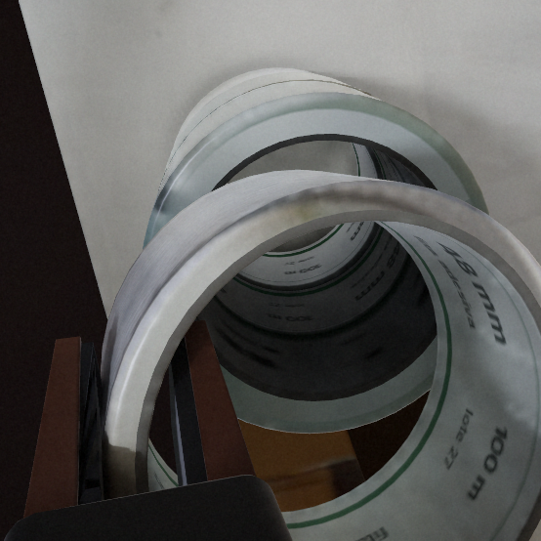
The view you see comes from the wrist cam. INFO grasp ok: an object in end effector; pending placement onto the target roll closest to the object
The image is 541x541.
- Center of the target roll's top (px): (324, 272)
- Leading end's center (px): (294, 356)
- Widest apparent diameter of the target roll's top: 360 px
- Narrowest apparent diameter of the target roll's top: 335 px
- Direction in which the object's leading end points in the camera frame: [-0.28, -0.04, 0.96]
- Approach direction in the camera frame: [-0.12, -0.19, 0.97]
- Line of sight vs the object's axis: 23.3°
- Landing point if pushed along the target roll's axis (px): (280, 299)
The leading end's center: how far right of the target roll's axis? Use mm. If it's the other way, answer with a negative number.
-15
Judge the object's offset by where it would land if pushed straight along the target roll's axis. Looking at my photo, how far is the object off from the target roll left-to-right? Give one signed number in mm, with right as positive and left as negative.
-15 mm
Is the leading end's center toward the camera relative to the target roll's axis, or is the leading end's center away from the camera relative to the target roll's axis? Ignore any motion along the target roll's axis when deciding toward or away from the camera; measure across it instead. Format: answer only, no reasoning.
Away
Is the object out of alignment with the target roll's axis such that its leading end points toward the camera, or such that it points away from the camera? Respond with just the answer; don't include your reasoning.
Away
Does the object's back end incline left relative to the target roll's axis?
No
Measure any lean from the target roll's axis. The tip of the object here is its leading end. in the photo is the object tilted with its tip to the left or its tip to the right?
left
